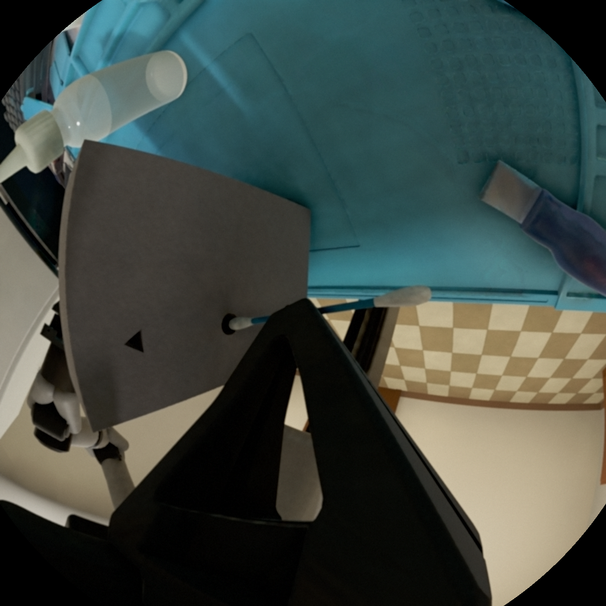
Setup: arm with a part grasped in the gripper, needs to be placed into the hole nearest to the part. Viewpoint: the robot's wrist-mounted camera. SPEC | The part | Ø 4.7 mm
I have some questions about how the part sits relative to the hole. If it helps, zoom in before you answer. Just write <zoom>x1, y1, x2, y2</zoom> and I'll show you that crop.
<zoom>200, 280, 300, 380</zoom>
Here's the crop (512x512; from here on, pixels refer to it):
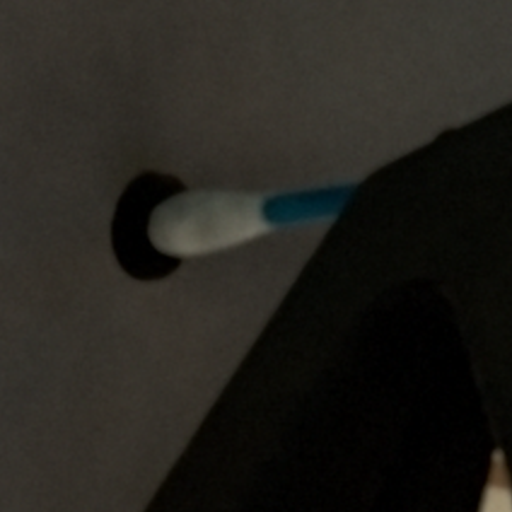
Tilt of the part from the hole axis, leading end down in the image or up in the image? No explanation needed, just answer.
down
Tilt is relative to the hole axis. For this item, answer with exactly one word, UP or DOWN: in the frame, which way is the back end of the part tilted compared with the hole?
UP
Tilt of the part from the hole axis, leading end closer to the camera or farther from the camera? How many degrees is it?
farther, 10°
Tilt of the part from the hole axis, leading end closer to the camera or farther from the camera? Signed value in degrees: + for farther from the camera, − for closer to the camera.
+10
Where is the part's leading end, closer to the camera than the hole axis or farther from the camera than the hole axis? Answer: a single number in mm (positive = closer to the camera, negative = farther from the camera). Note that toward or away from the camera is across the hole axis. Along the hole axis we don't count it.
-0.2
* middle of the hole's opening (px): (154,227)
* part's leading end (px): (158,228)
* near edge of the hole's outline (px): (112,216)
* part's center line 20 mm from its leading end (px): (324,203)
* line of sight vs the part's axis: 35°
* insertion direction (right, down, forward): [-0.85, -0.10, 0.52]
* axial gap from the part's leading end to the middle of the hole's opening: 0.3 mm
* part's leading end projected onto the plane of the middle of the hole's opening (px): (156,227)
